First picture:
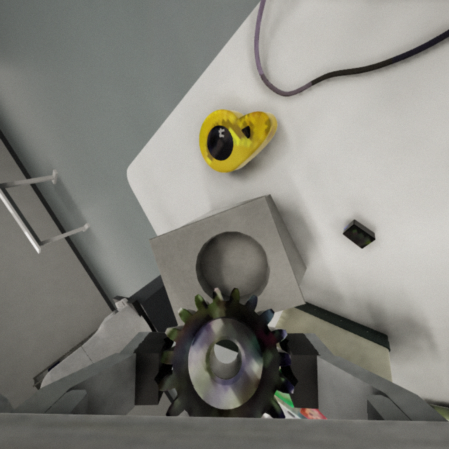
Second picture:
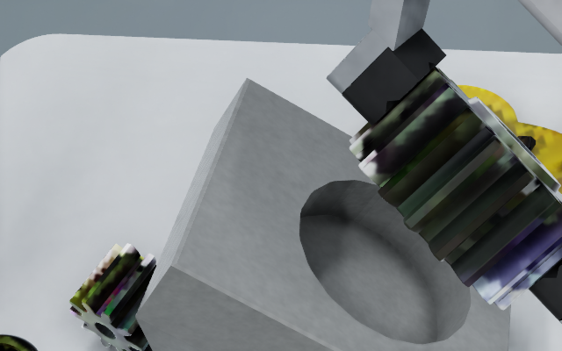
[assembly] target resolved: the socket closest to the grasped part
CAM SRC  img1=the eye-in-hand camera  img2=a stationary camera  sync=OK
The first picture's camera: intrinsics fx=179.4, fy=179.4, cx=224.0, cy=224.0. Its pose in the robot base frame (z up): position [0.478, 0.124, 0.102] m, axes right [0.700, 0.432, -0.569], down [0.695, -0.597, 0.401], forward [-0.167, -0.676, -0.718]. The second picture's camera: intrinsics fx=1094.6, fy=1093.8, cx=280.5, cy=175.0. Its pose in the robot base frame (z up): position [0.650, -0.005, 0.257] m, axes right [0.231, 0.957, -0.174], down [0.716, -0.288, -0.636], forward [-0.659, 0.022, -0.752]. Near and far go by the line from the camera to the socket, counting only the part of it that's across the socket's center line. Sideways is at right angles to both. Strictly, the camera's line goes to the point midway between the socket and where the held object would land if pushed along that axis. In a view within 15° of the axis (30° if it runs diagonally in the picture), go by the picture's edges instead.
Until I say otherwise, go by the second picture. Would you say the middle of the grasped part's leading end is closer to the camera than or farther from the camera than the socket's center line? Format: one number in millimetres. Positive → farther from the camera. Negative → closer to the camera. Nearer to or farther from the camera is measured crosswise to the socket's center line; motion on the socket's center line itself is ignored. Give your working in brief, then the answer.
The second picture: leading end at (426, 223), socket at (387, 258)
The first picture: leading end at (226, 348), socket at (231, 268)
Let g be the gap along the axis, d the offset away from the second picture's camera, and s the offset to the right in the second picture
s ≈ 1.5 mm
In the second picture it looks 11.6 mm out along the axis: 0.78 g + 0.63 d = 11.6
In the first picture it looks 36.5 mm out along the axis: 0.27 g - 0.91 d - 0.32 s = 36.5
Solving: g = 38.5 mm, d = -29.2 mm
=> -29.2
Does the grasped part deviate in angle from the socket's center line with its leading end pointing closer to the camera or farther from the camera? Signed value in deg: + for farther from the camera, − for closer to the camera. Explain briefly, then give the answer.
If it were straight, the grasped part would be seen about 54° from end-on
It's seen about 82° from end-on
Its back end leans 82 - 54 = 28° farther from the camera, so its leading end points closer to the camera
=> -28
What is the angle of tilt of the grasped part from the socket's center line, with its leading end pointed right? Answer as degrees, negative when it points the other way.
-5
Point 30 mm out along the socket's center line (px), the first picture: (226, 282)
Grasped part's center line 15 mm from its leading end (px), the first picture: (225, 353)
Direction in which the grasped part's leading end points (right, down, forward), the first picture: [0.02, 0.46, 0.89]
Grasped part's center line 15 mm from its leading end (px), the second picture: (477, 177)
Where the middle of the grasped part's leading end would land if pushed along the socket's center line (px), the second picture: (340, 318)
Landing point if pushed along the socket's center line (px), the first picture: (233, 310)
